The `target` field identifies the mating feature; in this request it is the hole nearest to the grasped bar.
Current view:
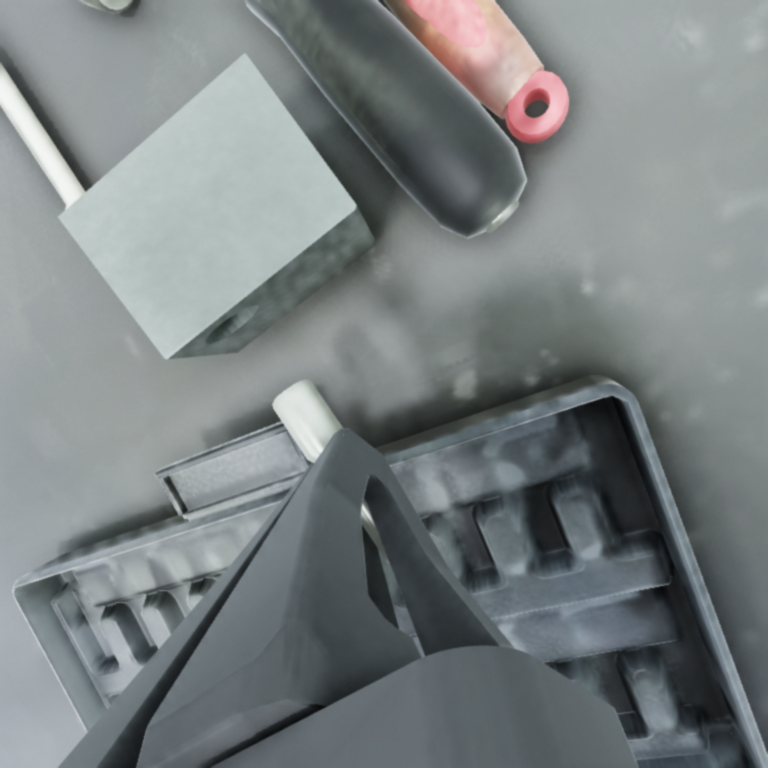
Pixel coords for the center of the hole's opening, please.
(232, 325)

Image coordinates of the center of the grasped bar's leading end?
(289, 390)

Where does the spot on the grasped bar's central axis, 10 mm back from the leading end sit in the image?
(312, 424)

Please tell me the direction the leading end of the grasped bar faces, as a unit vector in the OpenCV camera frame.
[-0.58, -0.80, 0.11]

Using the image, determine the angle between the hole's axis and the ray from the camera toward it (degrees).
76 degrees

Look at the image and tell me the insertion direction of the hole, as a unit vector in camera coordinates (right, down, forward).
[-0.59, -0.80, -0.03]

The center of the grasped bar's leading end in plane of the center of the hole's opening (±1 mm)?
no

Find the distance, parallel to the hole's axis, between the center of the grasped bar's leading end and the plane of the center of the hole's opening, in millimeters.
21.1 mm

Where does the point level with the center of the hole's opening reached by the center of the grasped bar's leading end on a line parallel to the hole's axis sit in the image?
(237, 321)

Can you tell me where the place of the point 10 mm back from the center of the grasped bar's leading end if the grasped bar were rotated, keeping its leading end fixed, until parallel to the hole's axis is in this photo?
(314, 423)

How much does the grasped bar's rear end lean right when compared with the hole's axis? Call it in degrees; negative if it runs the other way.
-2

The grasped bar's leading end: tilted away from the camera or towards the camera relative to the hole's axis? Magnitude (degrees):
away, 8 degrees

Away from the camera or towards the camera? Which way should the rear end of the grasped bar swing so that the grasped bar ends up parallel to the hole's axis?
away

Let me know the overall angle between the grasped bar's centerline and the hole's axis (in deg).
8 degrees
